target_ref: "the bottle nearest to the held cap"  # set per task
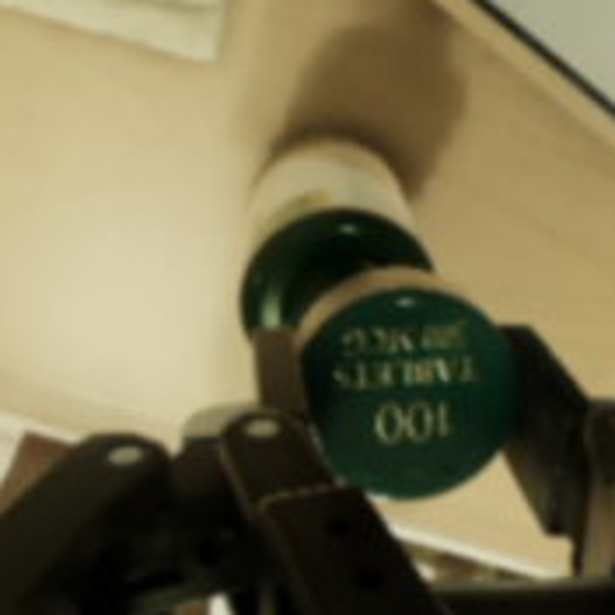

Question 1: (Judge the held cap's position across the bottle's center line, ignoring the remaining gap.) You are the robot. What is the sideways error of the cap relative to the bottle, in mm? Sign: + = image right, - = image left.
+8.6 mm
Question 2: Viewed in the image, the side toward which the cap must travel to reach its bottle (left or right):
Left
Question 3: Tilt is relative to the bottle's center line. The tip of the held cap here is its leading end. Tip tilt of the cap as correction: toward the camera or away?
As correction, the tip should be tilted 6° toward the camera.
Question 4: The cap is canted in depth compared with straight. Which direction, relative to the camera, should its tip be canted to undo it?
Toward the camera
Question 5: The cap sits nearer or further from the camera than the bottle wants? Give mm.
Nearer, 11.3 mm.
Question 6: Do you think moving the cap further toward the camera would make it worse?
Yes
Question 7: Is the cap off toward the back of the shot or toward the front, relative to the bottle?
Toward the front
